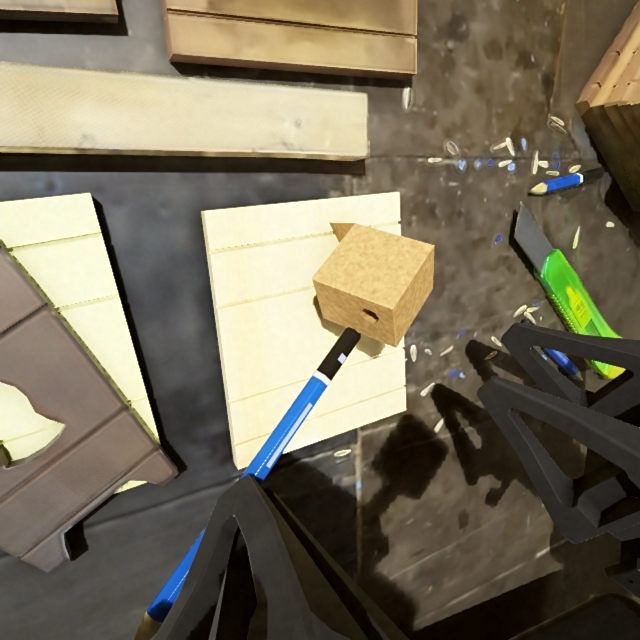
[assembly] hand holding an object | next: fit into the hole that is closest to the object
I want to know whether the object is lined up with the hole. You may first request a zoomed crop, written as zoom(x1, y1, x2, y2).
zoom(270, 280, 380, 390)
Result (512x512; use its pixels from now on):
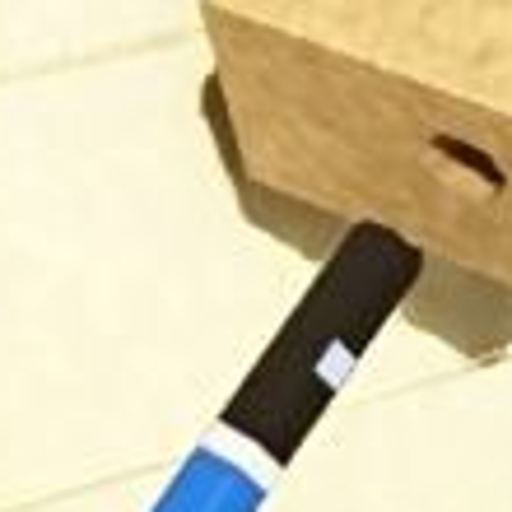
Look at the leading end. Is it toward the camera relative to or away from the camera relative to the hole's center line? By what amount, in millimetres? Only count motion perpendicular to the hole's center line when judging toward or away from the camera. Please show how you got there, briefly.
Leading end at (393, 236), hole at (463, 167)
Gap along the axis ≈ 11.6 mm
Pushed straight in, it lands at (458, 141)
Its miss has a component of 18.4 px toward the camera
Scale that way ≈ 5.47 px/mm
Offset = 18.4 / 5.47 = 3.4 mm
Final answer: toward, 3.4 mm
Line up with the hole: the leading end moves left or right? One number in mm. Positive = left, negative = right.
-1.7
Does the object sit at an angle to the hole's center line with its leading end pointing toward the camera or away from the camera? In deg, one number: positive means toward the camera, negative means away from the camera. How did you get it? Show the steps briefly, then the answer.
If it were straight, the object would be seen about 63° from end-on
It's seen about 71° from end-on
Its back end leans 71 - 63 = 8° away from the camera, so its leading end points toward the camera
Final answer: 8
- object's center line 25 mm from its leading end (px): (233, 467)
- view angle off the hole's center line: 61°
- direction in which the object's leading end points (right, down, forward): [0.56, -0.77, 0.31]
